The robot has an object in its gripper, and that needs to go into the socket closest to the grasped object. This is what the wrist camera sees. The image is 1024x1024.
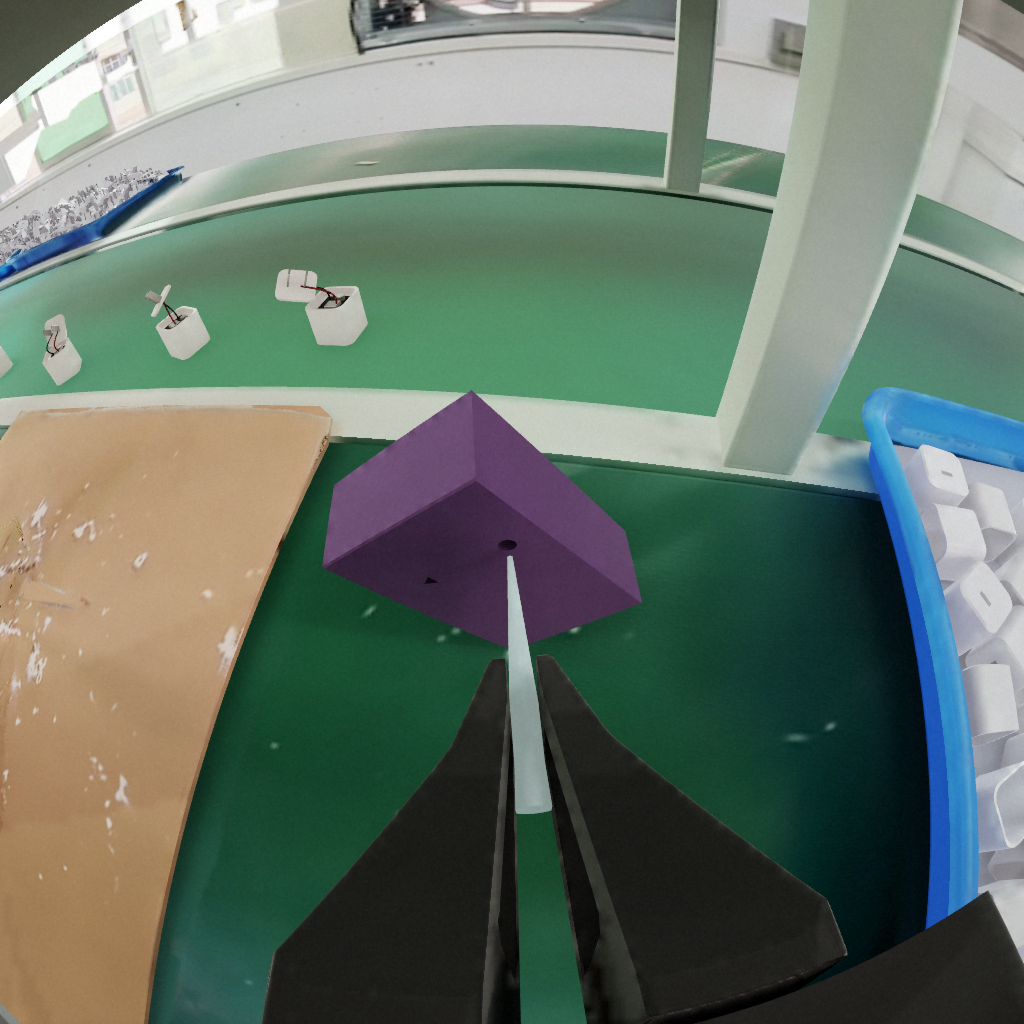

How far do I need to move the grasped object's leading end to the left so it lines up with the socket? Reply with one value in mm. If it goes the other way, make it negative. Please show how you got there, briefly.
Leading end at (510, 557), socket at (507, 545)
Gap along the axis ≈ 3.5 mm
Pushed straight in, it lands at (508, 546)
Its miss has a component of 1.7 px to the right
Scale that way ≈ 3.77 px/mm
Offset = 1.7 / 3.77 = 0.5 mm
=> 0.5
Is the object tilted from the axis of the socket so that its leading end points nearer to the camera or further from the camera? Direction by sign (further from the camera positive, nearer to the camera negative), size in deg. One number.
8
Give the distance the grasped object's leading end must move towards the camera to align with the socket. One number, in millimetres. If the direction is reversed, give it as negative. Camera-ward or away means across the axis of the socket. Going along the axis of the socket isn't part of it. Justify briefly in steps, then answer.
Leading end at (510, 557), socket at (507, 545)
Gap along the axis ≈ 3.5 mm
Pushed straight in, it lands at (508, 546)
Its miss has a component of 0.9 px further from the camera
Scale that way ≈ 2.01 px/mm
Offset = 0.9 / 2.01 = 0.4 mm
=> 0.4
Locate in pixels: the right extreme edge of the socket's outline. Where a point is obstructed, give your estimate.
(516, 544)
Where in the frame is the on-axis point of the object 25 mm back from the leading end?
(517, 640)
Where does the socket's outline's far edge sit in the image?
(507, 550)
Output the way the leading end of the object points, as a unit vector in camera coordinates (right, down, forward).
[-0.07, -0.71, 0.70]
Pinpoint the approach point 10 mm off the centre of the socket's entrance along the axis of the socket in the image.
(510, 578)
